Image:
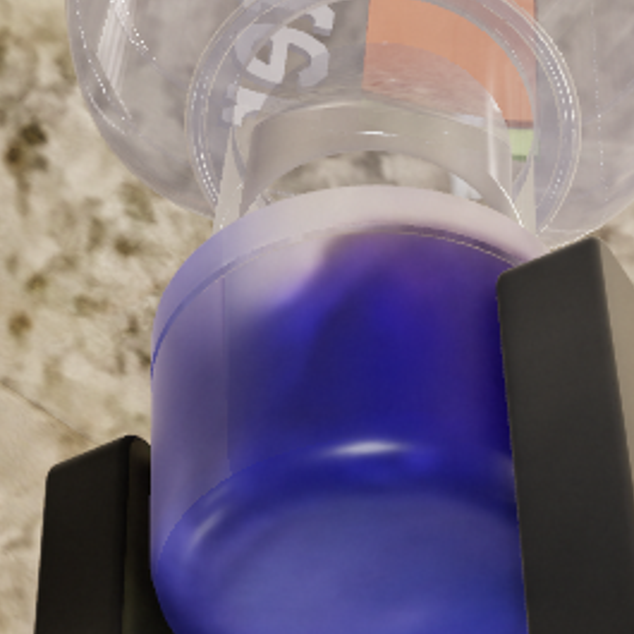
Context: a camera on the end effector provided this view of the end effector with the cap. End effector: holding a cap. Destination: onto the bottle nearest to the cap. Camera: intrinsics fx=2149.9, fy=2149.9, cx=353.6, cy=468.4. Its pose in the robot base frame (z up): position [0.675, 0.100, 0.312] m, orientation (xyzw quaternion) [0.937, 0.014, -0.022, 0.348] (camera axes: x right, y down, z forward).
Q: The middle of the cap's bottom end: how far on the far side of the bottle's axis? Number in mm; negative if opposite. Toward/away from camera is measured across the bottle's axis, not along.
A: -3

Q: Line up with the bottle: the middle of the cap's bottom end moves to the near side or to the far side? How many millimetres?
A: 3 mm to the far side
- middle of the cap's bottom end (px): [367, 343]

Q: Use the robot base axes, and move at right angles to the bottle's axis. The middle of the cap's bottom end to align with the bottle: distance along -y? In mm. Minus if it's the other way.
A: 3
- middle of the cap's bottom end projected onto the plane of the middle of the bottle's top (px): [375, 239]

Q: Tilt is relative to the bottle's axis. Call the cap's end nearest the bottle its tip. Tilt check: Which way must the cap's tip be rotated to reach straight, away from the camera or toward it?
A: The tip must be rotated 9° away from the camera.
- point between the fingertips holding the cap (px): [386, 432]

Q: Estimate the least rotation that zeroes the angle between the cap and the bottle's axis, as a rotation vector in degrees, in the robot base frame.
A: [-9, -5, 0]
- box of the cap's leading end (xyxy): [151, 181, 581, 481]

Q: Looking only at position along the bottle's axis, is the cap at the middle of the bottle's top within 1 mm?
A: no

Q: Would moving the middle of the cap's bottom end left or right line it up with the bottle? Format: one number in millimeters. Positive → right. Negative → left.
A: 0

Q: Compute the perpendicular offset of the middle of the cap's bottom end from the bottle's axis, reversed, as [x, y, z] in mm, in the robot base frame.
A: [-0.2, -2.9, 0.0]
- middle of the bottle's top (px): [372, 270]
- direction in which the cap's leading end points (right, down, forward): [-0.04, -0.76, 0.65]
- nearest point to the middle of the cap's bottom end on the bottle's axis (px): [364, 375]

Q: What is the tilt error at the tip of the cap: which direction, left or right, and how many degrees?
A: Left, 6°
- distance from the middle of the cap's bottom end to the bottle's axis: 3 mm
